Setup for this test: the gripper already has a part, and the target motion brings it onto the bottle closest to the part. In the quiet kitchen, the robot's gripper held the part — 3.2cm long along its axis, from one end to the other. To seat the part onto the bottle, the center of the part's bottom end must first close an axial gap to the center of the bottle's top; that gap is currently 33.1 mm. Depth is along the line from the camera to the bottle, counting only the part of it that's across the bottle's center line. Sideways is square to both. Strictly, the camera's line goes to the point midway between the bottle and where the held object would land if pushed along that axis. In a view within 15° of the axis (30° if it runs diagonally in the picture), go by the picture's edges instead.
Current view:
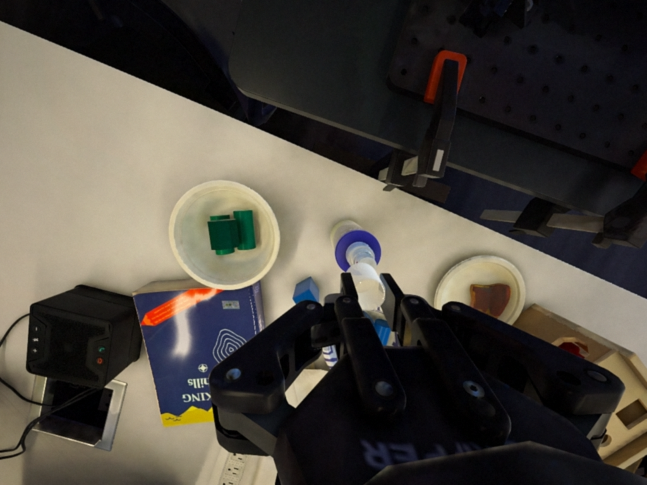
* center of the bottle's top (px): (367, 266)
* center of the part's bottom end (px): (360, 278)
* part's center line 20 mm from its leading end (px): (365, 288)
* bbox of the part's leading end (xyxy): [344, 262, 376, 293]
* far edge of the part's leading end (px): (368, 291)
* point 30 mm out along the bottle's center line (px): (374, 277)
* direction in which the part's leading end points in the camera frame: [-0.02, -0.18, 0.98]
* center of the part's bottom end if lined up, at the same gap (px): (375, 278)
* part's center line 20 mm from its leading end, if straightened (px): (365, 288)
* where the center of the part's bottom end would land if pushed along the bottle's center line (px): (354, 266)

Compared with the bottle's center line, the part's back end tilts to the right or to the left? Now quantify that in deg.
0°

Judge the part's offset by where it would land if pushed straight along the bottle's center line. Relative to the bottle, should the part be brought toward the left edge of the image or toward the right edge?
It should be brought toward the right edge.

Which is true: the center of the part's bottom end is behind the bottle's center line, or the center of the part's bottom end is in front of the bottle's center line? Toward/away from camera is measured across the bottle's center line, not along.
in front

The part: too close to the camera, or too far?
Too close
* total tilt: 0°
